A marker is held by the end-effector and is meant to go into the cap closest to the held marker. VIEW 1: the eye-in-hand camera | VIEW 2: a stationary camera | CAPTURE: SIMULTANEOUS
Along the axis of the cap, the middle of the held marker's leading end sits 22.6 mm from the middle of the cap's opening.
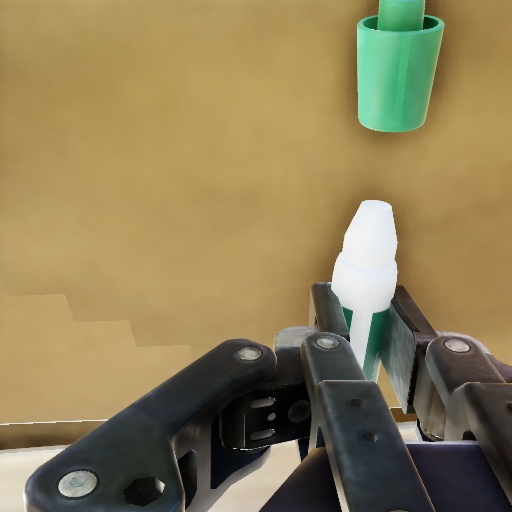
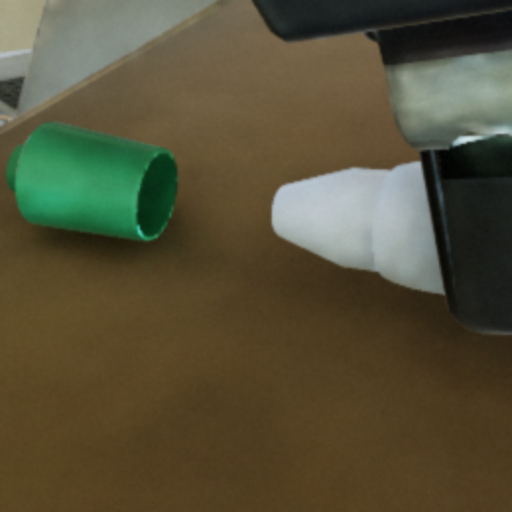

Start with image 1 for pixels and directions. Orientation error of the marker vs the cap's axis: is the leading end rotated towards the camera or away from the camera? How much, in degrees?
away, 9°
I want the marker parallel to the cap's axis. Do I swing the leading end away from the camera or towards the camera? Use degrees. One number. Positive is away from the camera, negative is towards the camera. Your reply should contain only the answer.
-9
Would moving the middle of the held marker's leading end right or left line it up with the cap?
right
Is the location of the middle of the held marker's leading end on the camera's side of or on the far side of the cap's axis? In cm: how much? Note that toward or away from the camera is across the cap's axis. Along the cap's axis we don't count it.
camera's side, 0.3 cm
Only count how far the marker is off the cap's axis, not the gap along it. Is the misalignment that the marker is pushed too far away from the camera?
No
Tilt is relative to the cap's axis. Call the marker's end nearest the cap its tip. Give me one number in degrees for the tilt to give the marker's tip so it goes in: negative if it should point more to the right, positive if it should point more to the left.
+4°
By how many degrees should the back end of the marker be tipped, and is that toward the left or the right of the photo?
4°, toward the right.
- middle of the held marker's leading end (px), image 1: (376, 205)
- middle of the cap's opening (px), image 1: (391, 120)
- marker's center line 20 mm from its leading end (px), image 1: (365, 270)
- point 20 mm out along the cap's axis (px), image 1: (384, 191)
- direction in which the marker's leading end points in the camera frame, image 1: [0.06, -0.89, -0.45]
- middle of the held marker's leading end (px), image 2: (284, 210)
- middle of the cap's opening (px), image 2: (157, 195)
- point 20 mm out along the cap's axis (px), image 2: (273, 218)
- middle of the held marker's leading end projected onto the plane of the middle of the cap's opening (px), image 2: (150, 184)
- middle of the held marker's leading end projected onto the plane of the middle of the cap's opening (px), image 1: (383, 124)
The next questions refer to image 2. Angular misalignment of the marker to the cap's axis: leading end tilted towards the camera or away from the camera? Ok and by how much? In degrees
away, 9°
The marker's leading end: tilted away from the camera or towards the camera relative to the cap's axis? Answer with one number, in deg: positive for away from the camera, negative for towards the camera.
9
